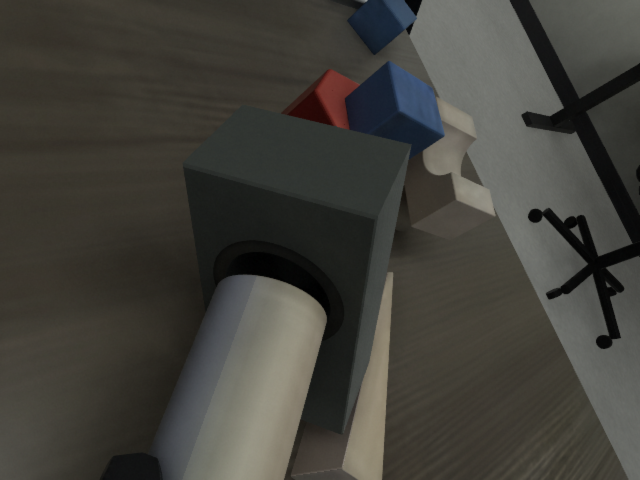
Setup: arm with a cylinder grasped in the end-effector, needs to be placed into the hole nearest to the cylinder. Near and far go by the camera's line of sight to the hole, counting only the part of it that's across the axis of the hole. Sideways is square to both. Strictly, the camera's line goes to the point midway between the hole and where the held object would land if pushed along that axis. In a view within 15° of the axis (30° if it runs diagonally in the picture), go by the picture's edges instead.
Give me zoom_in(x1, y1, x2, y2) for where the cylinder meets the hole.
zoom_in(120, 120, 480, 480)
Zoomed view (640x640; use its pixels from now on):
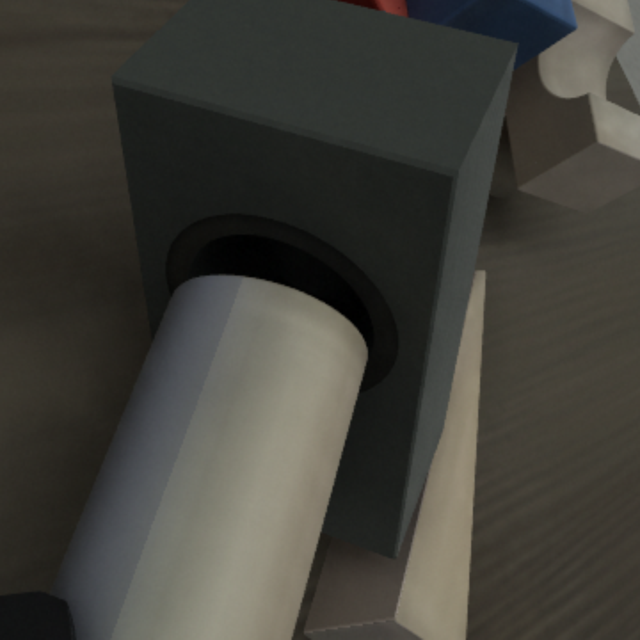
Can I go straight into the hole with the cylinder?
No. Swing the cylinder's rear end 10.6 degrees left and 11.7 degrees to the near side, pivoting on its leading end. Move the cylinder 2.6 mm to the far side. Then push it straight in.
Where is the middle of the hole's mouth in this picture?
(278, 312)
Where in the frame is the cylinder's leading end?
(270, 325)
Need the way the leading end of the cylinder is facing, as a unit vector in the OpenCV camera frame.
[0.25, -0.81, 0.53]
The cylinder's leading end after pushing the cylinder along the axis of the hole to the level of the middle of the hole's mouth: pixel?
(283, 303)
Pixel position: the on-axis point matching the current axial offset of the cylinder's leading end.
(265, 334)
